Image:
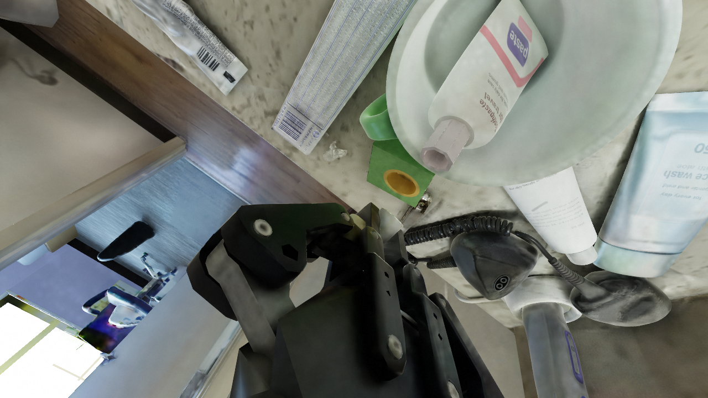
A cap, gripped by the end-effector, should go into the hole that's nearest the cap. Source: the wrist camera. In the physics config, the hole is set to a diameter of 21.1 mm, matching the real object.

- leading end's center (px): [392, 216]
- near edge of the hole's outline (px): [405, 175]
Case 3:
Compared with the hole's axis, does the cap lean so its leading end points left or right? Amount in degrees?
11° right
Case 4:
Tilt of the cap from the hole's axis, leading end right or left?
right
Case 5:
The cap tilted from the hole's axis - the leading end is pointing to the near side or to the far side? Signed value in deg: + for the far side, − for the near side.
-21
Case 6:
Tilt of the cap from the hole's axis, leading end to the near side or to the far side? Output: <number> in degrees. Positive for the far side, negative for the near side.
-21
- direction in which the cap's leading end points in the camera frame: [0.68, -0.73, 0.05]
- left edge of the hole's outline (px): [387, 175]
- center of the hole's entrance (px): [401, 183]
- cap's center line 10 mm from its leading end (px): [381, 228]
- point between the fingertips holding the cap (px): [375, 225]
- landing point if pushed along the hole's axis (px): [409, 188]
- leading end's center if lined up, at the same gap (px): [383, 211]
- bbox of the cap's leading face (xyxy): [382, 206, 403, 226]
